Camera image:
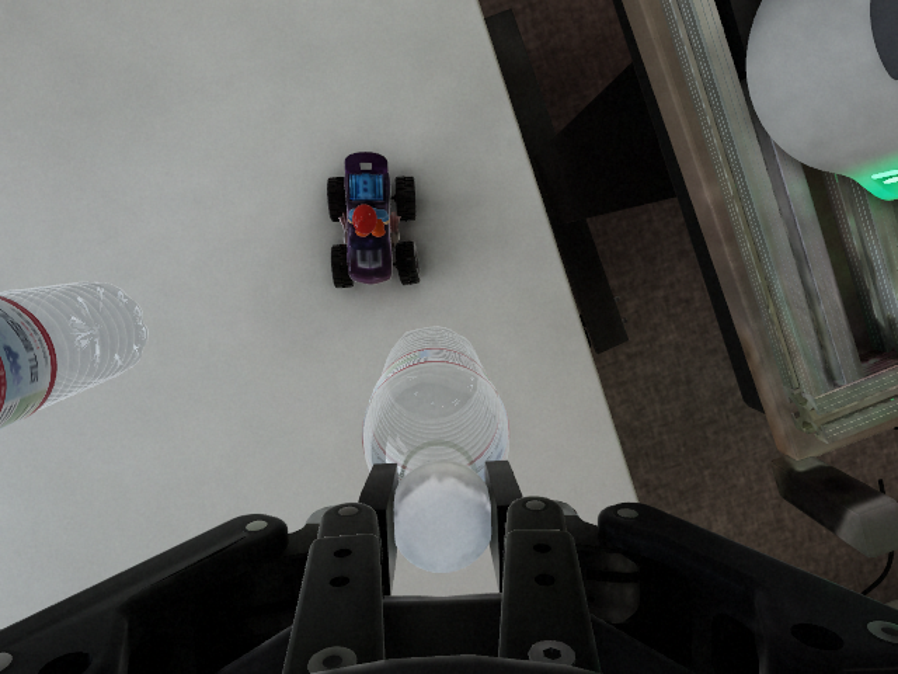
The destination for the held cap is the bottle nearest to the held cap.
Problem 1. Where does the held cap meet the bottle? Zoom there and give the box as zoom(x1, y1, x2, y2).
zoom(320, 390, 540, 610)
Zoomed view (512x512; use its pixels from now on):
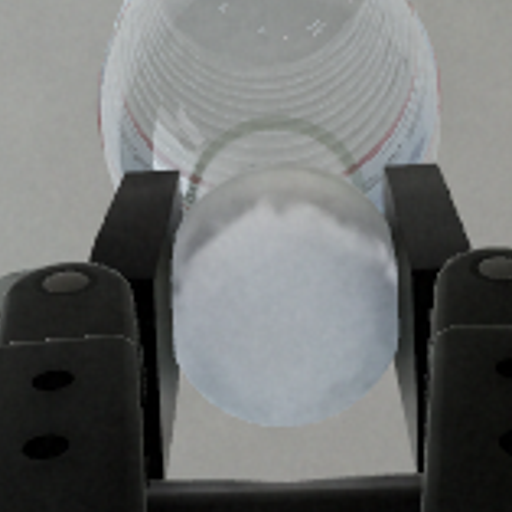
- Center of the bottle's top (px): (277, 235)
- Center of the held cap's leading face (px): (283, 275)
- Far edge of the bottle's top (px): (282, 309)
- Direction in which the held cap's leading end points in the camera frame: [-0.03, -0.09, 1.00]
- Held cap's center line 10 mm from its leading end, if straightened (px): (286, 315)
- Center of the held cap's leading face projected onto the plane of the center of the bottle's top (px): (277, 190)
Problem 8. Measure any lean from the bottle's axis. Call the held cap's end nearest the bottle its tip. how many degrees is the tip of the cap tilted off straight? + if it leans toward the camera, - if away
-4°
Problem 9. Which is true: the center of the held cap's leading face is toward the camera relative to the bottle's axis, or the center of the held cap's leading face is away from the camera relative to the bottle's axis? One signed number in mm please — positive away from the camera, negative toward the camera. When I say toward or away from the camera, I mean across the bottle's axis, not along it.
-7
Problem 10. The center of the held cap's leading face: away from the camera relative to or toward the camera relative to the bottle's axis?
Toward
